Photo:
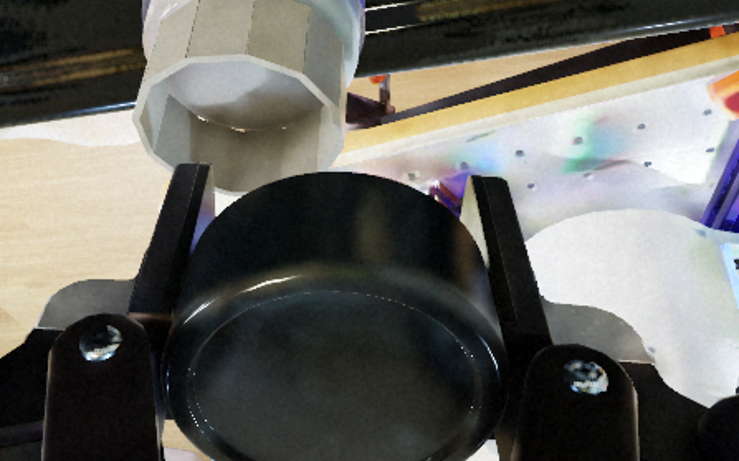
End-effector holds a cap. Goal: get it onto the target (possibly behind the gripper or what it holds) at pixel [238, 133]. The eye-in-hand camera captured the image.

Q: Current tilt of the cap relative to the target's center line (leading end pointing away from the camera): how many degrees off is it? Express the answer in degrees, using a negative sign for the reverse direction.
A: 18

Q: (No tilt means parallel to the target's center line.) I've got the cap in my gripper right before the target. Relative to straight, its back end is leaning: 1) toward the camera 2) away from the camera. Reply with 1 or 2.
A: 1

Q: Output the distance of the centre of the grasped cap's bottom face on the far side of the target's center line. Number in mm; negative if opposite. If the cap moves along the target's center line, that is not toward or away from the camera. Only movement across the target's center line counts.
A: -4.0
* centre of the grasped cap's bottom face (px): (337, 289)
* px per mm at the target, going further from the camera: 3.6
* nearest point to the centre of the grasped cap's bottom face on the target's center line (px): (212, 289)
